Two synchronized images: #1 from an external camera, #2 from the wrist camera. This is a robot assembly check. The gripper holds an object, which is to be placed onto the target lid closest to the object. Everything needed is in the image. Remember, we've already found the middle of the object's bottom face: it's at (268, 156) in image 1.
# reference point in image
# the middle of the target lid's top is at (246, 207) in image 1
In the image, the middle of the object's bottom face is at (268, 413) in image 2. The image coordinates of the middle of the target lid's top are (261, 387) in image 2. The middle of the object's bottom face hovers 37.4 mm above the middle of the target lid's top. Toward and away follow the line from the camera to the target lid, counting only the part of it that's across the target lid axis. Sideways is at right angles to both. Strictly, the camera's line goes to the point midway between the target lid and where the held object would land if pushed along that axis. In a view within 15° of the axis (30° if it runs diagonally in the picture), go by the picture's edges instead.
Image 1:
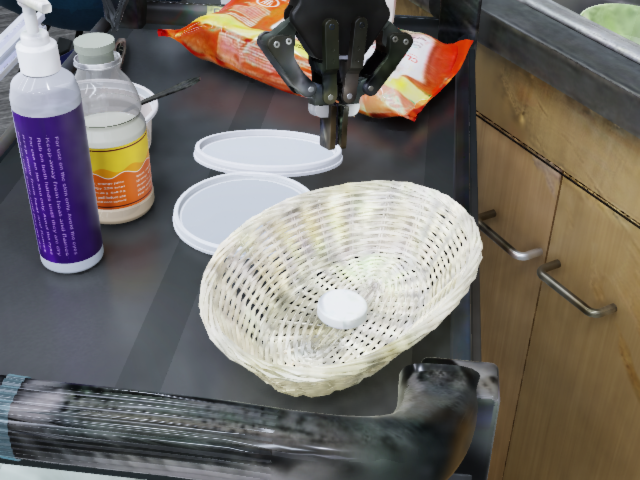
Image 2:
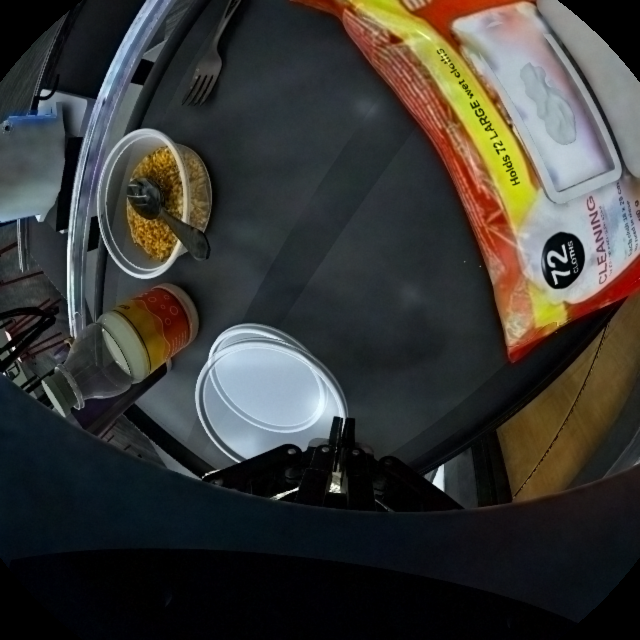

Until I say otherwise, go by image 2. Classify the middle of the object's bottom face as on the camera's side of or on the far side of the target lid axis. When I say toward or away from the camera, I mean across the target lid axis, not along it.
camera's side
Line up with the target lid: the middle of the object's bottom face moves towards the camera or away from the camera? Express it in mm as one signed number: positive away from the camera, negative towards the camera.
20.3
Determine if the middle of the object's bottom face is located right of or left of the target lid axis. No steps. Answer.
right
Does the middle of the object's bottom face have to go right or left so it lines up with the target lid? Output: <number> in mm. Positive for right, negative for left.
-16.1
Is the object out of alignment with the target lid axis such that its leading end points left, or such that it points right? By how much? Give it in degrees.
0°
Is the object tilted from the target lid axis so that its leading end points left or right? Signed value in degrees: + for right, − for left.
0
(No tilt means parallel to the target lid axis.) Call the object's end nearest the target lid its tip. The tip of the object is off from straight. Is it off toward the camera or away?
away
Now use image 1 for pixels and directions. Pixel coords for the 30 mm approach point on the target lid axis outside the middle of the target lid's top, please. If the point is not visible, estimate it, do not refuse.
(245, 175)
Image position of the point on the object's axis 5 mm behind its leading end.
(268, 150)
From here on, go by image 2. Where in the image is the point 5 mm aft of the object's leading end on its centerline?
(266, 416)
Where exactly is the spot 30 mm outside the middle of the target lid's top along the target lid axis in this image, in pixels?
(246, 408)
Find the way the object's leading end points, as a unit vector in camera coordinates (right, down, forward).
[0.13, -0.22, 0.97]
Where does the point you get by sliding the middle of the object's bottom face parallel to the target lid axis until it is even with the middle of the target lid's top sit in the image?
(285, 384)
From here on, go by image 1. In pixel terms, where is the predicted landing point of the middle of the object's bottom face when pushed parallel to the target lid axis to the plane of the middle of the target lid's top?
(269, 195)
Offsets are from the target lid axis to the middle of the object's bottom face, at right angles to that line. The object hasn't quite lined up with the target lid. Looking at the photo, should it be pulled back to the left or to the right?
It should be pulled back to the left.
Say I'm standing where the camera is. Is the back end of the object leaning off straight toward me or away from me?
Away
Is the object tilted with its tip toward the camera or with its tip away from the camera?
It's tilted 14° with its tip toward the camera.
